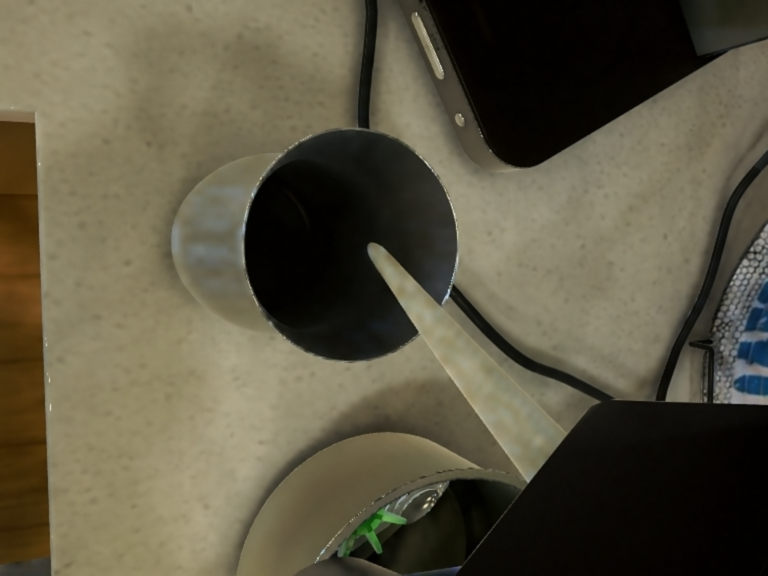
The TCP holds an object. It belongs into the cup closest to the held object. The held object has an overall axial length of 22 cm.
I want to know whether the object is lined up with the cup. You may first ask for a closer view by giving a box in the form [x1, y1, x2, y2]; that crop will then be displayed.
[130, 90, 540, 500]
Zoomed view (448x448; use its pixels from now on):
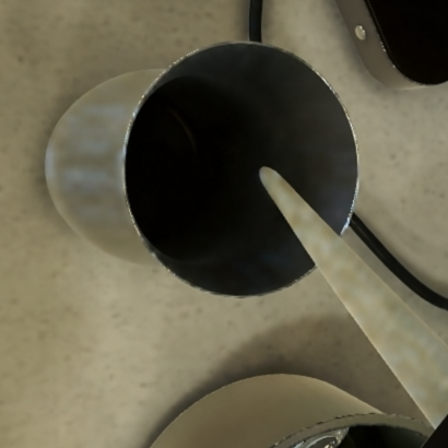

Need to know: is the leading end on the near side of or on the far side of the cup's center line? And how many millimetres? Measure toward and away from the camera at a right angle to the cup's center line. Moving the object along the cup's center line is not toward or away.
0 mm

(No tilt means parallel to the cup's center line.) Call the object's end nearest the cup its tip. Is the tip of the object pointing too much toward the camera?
No

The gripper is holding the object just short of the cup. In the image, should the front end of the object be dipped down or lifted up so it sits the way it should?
down

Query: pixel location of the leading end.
(263, 170)

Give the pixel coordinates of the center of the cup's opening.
(248, 170)

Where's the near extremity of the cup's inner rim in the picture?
(124, 167)

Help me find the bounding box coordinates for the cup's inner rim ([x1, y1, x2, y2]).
[125, 44, 357, 293]

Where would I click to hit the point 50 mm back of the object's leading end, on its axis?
(287, 198)

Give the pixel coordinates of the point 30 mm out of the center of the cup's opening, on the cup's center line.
(289, 171)

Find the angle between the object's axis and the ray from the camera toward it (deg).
10°

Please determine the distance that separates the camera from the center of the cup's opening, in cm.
25.4 cm

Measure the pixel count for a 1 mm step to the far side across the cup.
2.9

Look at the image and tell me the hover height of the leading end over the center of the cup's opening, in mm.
12 mm

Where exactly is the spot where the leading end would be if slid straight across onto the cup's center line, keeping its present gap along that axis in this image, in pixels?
(264, 171)

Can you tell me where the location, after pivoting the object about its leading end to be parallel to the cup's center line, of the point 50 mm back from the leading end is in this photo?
(344, 172)
